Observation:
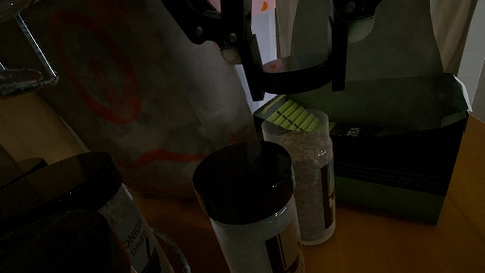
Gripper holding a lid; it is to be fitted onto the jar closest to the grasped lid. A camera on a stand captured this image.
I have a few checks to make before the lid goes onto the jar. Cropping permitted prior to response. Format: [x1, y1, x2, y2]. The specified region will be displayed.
[230, 40, 380, 190]
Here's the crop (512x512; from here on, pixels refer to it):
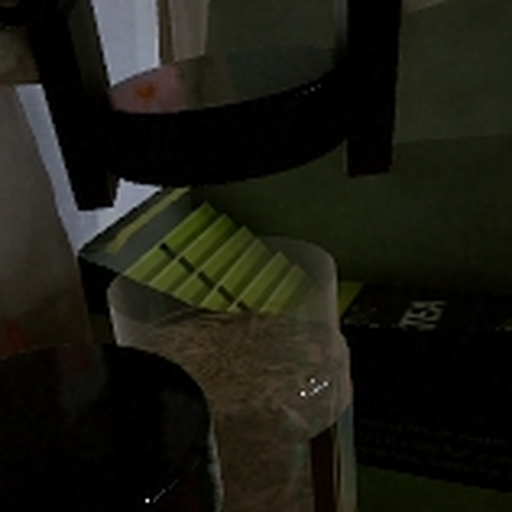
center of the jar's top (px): (225, 347)
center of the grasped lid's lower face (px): (222, 143)
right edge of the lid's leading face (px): (347, 123)
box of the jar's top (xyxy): [114, 299, 345, 410]
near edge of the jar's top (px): (231, 410)
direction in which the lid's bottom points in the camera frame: [0.21, 0.85, 0.49]
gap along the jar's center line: 32.7 mm

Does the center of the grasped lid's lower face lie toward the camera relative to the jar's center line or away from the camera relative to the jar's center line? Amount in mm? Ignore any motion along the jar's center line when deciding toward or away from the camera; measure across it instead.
22.1 mm away

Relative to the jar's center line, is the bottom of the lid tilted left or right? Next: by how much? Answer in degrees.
1° left

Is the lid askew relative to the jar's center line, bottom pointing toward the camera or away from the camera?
away
